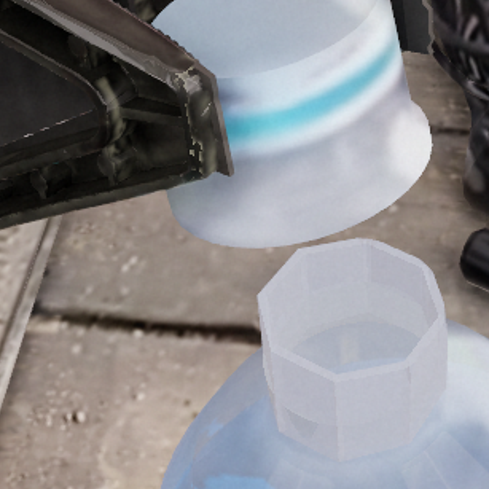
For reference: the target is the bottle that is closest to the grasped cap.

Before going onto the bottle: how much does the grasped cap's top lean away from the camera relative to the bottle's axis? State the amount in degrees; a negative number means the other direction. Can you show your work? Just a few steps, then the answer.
Lower end at (299, 166)
20 mm back along its center line: (261, 29)
If it were straight, that would be at (291, 45)
The difference has a component of 21.8 px away from the camera
At about 5.51 px/mm, that's 21.8 / 5.51 = 4.0 mm
Its top leans asin(4.0 / 20) = 12° that way, so its lower end points toward the camera
So: 12

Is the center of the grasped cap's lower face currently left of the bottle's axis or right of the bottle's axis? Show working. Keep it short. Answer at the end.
Lower end at (299, 166), bottle at (350, 306)
Gap along the axis ≈ 35.2 mm
Pushed straight on, it lands at (310, 338)
Its miss has a component of 41.3 px left
Scale that way ≈ 6.84 px/mm
Offset = 41.3 / 6.84 = 6.0 mm
So: Left

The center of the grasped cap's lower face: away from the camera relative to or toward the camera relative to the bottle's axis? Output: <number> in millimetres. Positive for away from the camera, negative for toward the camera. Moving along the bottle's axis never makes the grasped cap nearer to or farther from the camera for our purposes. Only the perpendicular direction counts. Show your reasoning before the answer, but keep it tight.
Lower end at (299, 166), bottle at (350, 306)
Gap along the axis ≈ 35.2 mm
Pushed straight on, it lands at (310, 338)
Its miss has a component of 30.0 px toward the camera
Scale that way ≈ 5.32 px/mm
Offset = 30.0 / 5.32 = 5.6 mm
So: -5.6

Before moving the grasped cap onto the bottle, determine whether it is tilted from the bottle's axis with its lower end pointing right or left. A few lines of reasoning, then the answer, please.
Lower end at (299, 166)
20 mm back along its center line: (261, 29)
If it were straight, that would be at (291, 45)
The difference has a component of 30.5 px left
At about 8.47 px/mm, that's 30.5 / 8.47 = 3.6 mm
Its top leans asin(3.6 / 20) = 10° that way, so its lower end points right
So: Right
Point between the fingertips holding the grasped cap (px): (318, 56)
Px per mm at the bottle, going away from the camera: 5.2
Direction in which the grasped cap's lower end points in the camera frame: [0.21, 0.77, 0.60]
